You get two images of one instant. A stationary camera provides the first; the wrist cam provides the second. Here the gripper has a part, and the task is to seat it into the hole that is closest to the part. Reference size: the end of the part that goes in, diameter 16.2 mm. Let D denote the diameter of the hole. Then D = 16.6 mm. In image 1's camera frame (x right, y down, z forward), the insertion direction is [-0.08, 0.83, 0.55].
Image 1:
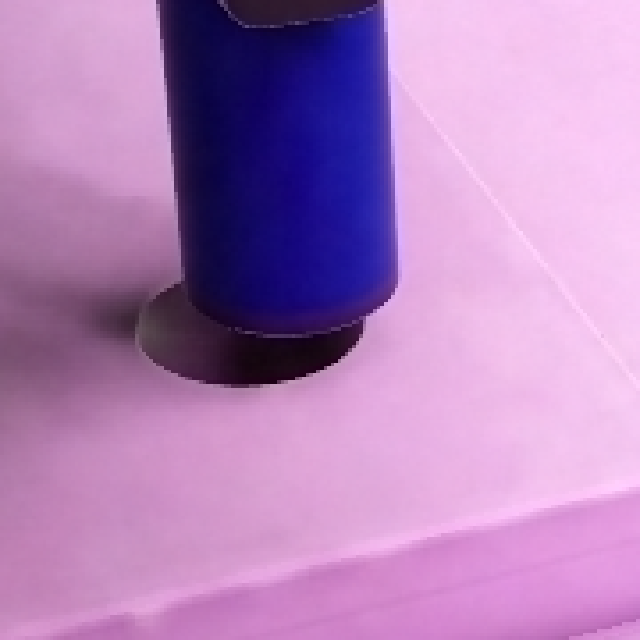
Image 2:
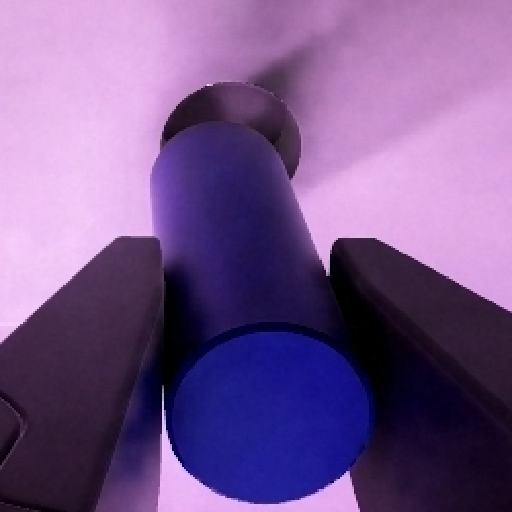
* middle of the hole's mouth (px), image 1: (250, 323)
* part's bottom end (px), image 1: (292, 282)
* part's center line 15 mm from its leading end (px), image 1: (281, 109)
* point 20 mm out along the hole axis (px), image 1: (236, 93)
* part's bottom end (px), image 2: (217, 184)
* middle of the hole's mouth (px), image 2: (230, 149)
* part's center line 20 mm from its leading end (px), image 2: (231, 257)
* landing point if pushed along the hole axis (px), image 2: (215, 171)
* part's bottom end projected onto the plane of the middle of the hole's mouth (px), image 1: (295, 327)

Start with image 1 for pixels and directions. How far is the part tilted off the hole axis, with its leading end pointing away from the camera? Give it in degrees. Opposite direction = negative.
0

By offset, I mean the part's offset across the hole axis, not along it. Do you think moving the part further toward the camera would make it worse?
Yes

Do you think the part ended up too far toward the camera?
Yes

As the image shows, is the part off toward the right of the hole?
Yes
